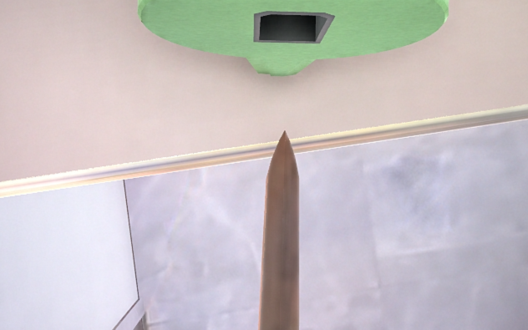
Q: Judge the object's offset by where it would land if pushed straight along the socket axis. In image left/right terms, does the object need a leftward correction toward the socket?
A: No
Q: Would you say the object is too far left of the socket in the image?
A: Yes
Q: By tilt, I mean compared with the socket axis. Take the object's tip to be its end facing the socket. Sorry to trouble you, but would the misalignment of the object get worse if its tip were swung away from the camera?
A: Yes
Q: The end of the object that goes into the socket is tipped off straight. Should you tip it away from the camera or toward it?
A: toward
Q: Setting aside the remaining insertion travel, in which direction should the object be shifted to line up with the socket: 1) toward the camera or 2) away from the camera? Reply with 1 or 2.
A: 1
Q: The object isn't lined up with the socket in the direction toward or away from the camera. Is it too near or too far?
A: Too far
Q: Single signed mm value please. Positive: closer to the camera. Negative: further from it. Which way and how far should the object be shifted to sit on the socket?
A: 2.6
